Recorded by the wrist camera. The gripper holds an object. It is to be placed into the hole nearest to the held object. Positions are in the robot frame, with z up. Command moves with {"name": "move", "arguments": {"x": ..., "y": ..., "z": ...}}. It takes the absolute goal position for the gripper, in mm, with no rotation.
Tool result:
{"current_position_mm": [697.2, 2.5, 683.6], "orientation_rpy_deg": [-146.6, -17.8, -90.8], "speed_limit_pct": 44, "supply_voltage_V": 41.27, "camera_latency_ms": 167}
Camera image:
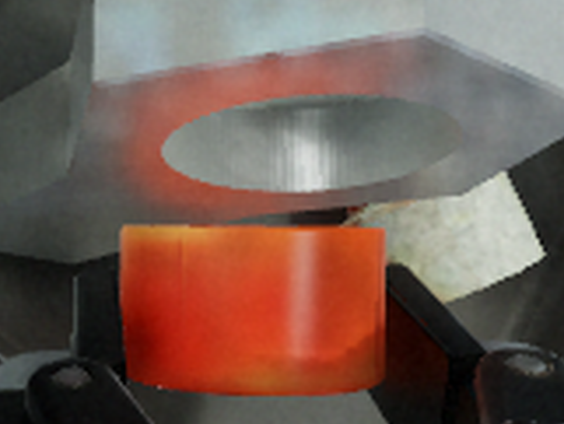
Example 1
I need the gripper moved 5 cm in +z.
{"name": "move", "arguments": {"x": 697.2, "y": 2.5, "z": 733.6}}
